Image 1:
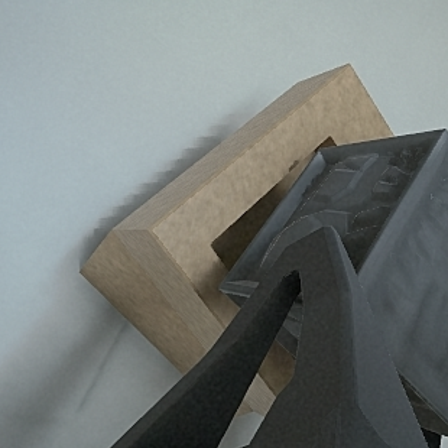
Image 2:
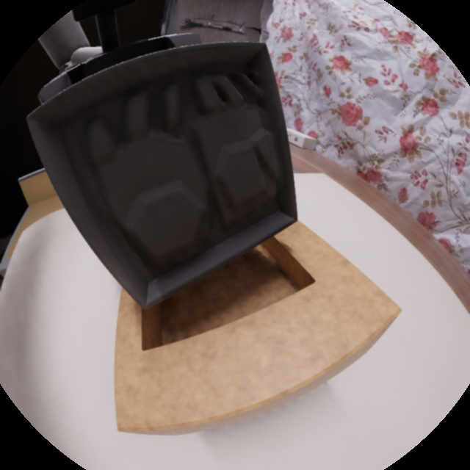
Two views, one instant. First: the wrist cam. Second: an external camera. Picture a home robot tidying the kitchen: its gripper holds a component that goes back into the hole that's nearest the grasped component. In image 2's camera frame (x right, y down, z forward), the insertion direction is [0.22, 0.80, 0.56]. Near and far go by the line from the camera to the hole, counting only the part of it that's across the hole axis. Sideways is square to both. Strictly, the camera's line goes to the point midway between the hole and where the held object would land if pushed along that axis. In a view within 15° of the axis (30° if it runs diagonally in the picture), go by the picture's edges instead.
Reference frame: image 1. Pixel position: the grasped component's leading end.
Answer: (327, 268)
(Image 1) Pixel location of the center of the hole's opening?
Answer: (321, 253)
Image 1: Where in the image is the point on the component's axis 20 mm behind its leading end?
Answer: (369, 273)
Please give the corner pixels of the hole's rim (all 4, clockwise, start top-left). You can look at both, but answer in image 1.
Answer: (209, 244), (330, 135), (411, 261), (312, 383)
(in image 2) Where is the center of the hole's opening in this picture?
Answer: (207, 262)
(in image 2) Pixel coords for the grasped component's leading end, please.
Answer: (196, 227)
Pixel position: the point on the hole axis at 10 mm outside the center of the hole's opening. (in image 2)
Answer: (199, 242)
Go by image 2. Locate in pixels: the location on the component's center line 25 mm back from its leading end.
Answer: (171, 166)
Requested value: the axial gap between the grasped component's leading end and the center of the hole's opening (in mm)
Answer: 12.3
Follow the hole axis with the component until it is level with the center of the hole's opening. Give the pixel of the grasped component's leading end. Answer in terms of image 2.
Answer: (206, 251)
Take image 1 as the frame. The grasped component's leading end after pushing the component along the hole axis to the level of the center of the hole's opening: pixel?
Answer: (305, 266)
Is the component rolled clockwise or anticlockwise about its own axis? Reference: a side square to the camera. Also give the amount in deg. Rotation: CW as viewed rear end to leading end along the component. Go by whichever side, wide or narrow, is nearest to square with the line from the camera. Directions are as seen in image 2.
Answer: 8° anticlockwise
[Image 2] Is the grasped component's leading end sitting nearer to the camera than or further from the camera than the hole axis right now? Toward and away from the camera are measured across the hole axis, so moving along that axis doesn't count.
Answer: further
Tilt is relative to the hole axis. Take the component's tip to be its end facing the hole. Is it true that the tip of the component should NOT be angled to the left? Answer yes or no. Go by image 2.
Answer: no
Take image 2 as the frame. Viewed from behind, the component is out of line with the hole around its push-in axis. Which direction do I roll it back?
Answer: Clockwise
